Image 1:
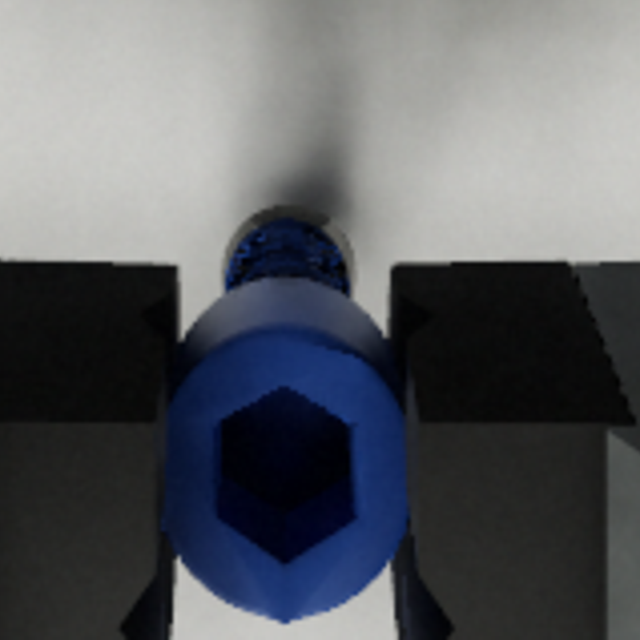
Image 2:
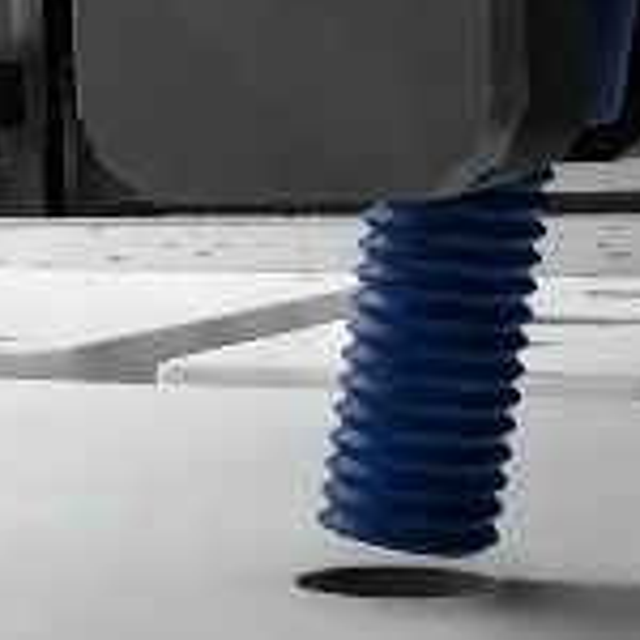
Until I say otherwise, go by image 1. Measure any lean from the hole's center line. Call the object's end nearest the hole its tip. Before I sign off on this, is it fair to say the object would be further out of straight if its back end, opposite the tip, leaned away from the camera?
No
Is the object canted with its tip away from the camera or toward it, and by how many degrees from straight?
Tip away from the camera, 11°
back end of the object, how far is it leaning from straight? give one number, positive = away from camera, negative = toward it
-11°
